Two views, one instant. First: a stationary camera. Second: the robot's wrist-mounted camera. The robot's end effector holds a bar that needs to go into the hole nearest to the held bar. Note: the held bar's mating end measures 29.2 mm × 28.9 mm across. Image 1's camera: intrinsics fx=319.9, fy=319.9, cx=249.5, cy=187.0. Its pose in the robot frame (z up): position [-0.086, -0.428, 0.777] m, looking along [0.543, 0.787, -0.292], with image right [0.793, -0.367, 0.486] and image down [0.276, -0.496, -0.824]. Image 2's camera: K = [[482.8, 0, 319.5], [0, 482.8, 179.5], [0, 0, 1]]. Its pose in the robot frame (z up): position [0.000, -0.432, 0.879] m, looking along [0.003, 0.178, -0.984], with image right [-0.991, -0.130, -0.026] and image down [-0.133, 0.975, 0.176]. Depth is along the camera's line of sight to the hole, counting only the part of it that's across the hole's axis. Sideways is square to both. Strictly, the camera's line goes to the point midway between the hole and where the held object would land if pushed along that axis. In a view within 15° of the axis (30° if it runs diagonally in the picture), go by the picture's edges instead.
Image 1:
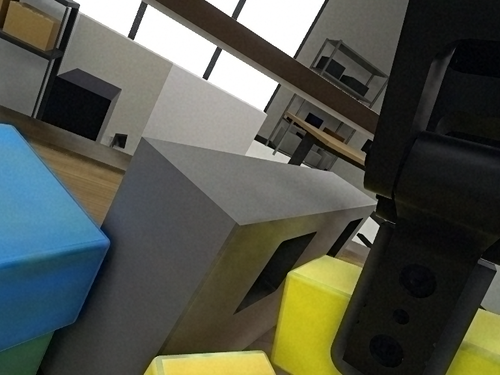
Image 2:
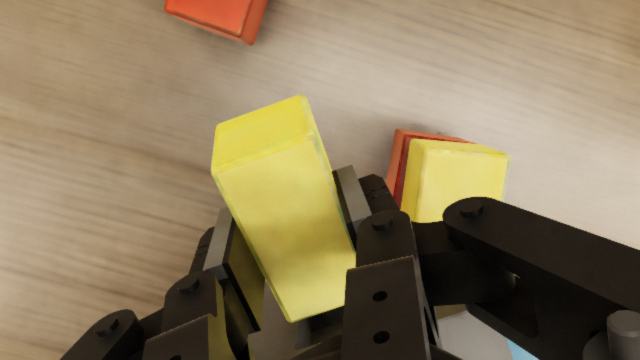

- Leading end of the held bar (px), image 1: (298, 302)
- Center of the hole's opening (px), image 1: (278, 270)
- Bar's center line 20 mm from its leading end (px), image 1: (358, 329)
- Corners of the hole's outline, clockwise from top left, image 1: (281, 241), (317, 231), (275, 290), (232, 315)
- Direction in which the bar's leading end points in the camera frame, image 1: [-0.81, -0.21, 0.55]
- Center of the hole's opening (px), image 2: (339, 314)
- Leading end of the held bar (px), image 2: (325, 280)
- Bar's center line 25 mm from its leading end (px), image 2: (302, 226)
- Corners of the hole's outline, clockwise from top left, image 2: (301, 308), (378, 282), (386, 320), (294, 351)
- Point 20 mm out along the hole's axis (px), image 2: (318, 261)
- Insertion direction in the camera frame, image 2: [0.35, 0.92, 0.16]
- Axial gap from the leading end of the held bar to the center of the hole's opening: 11.2 mm
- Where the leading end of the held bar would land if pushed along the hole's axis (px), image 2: (336, 309)
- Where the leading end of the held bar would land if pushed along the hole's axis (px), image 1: (273, 278)
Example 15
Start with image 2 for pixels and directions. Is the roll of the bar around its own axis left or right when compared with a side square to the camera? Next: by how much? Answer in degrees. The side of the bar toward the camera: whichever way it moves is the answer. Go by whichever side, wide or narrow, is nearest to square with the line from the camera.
Left, 8 deg
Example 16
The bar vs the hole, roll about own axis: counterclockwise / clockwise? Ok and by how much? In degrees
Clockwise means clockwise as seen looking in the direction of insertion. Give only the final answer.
Counterclockwise, 2 deg
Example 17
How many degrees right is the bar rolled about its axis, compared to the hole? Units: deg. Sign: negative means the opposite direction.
2
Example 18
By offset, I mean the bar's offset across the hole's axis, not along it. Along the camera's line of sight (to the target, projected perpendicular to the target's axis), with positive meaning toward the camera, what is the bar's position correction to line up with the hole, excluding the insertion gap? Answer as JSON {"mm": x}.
{"mm": 4.4}
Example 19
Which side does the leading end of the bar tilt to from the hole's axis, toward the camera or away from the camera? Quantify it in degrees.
Away, 22 deg
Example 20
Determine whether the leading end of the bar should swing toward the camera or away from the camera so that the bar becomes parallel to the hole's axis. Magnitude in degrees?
Toward, 22 deg
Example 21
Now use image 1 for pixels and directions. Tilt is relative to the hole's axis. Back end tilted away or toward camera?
toward
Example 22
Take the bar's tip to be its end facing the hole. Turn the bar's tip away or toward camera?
toward
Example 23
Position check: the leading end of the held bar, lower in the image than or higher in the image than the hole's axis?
Lower
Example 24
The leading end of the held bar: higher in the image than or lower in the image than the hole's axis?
Lower
